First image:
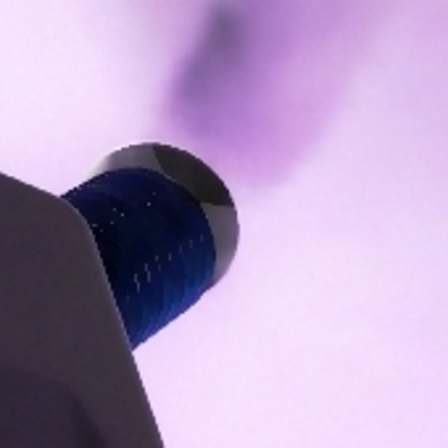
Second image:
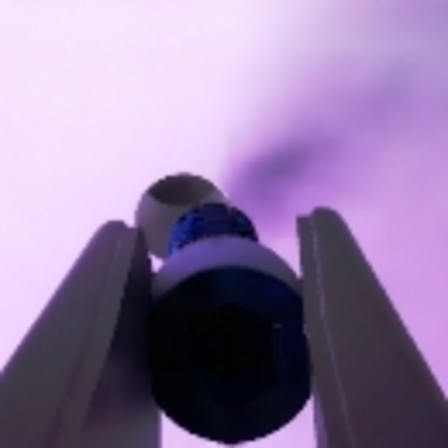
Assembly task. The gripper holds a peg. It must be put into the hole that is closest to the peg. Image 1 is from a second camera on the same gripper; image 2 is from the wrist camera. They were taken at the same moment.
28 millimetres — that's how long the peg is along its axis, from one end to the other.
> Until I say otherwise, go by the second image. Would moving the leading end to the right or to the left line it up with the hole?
left

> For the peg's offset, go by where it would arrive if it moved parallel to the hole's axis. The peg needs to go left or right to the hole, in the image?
Left

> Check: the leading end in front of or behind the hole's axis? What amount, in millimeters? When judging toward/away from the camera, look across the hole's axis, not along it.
0.4 mm in front

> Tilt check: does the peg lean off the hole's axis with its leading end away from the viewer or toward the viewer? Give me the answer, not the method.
away

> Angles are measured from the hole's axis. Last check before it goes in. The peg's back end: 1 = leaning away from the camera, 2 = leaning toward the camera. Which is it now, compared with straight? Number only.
2
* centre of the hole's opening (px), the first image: (155, 224)
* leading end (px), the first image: (141, 243)
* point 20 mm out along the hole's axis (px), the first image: (24, 395)
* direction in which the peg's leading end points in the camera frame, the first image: [0.46, -0.27, 0.85]
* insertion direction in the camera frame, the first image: [0.35, -0.40, 0.85]
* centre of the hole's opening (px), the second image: (183, 219)
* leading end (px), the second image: (213, 245)
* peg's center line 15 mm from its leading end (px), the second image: (221, 297)
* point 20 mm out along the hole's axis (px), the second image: (192, 324)
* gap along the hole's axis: 7.1 mm
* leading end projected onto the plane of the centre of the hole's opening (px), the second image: (209, 212)
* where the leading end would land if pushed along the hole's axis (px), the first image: (181, 191)

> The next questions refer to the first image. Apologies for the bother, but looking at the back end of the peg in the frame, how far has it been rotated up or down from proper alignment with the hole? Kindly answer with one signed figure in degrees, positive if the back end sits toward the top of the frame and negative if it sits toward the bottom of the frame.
+7°

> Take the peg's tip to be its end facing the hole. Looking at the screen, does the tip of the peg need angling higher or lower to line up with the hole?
Higher

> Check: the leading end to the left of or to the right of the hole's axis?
right

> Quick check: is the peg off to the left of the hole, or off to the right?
It's off to the right.
